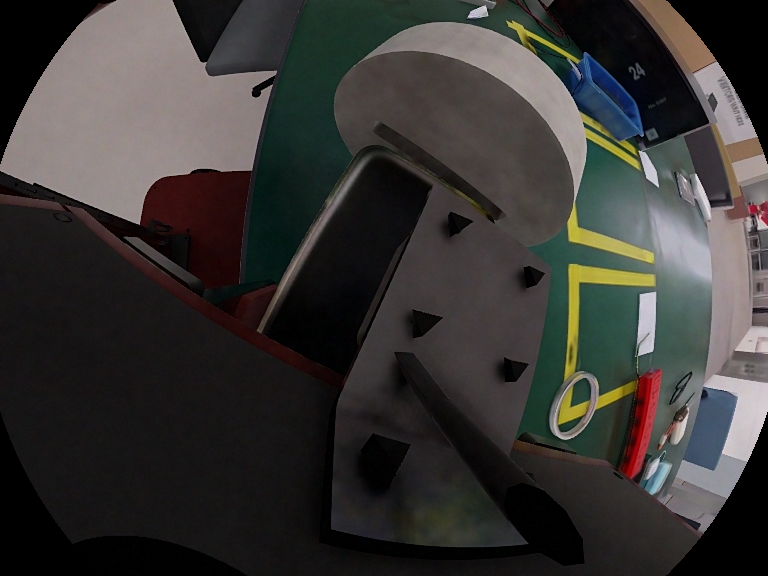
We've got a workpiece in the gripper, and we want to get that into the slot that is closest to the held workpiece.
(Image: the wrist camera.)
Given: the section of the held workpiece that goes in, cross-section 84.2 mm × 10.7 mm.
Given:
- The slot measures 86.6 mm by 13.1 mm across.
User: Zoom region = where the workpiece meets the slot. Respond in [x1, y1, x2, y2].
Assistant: [220, 40, 660, 480]
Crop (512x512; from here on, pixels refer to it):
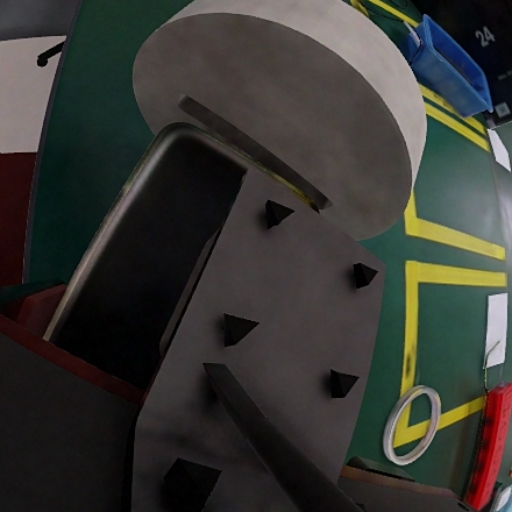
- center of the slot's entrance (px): (257, 152)
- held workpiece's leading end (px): (251, 163)
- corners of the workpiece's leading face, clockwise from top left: (184, 117), (318, 201), (307, 206), (180, 128)
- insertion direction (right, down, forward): [0.53, -0.84, 0.12]
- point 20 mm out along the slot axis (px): (236, 183)
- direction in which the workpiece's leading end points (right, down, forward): [0.45, -0.89, 0.13]
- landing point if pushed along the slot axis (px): (256, 154)
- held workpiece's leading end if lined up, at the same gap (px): (251, 160)

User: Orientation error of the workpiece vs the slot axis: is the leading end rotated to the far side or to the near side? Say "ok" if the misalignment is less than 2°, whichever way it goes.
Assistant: ok

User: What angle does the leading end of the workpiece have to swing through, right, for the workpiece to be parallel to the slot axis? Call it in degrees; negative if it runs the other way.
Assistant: 5

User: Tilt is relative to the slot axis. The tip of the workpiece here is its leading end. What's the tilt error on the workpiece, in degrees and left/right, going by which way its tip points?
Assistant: 5° left
